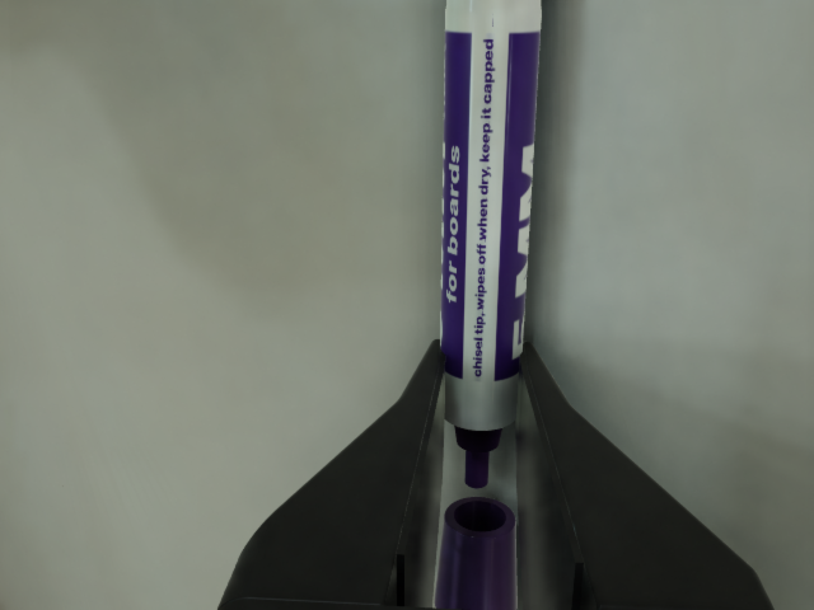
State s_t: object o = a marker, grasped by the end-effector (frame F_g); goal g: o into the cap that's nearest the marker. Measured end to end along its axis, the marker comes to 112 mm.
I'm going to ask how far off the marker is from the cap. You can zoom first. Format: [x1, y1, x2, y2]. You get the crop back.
[360, 340, 620, 600]
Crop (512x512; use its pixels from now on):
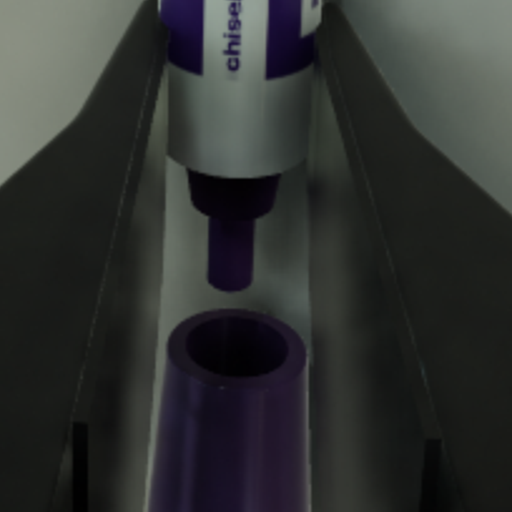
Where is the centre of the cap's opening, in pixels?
[236, 346]
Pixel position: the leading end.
[229, 293]
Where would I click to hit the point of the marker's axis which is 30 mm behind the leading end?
[238, 46]
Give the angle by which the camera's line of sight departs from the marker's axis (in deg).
55.6°
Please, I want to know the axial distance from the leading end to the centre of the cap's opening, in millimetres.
5 mm
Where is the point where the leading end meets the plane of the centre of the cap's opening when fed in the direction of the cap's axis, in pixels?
[227, 329]
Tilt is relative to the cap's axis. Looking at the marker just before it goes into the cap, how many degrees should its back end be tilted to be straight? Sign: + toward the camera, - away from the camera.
-1.6°
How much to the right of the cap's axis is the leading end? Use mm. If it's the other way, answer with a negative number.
-1
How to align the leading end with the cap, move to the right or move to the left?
right
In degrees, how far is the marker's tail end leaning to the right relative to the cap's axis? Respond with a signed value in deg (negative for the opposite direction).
-0.6
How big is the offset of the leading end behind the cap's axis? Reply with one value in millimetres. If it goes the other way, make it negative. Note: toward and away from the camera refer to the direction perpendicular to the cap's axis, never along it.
3
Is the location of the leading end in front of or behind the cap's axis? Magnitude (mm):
behind, 3 mm
